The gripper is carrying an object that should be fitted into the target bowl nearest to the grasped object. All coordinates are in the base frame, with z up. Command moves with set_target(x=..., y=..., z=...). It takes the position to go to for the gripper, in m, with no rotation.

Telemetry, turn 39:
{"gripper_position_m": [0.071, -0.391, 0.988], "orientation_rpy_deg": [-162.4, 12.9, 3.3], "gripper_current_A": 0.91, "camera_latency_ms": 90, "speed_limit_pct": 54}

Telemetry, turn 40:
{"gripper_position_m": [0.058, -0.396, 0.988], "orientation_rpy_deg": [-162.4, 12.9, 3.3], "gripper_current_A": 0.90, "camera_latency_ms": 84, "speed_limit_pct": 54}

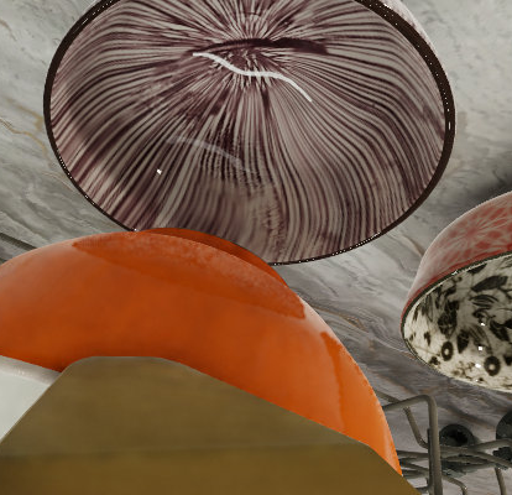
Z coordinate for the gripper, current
0.988 m
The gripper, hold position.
set_target(x=0.058, y=-0.396, z=0.988)
